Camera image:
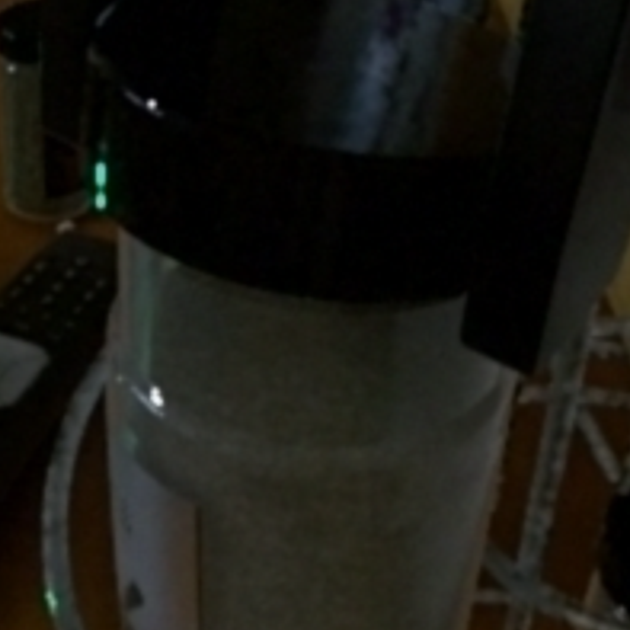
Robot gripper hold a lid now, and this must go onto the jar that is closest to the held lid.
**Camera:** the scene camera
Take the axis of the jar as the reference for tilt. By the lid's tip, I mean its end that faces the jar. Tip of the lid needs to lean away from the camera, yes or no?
Yes

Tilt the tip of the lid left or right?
Right

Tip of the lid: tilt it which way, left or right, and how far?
4° to the right

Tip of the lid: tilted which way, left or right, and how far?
4° to the left

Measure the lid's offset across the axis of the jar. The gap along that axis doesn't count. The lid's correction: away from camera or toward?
Toward the camera.

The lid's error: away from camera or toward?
Away from the camera.

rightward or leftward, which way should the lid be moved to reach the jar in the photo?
rightward

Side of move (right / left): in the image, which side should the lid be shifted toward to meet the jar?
Right

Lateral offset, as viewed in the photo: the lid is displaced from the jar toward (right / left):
Left
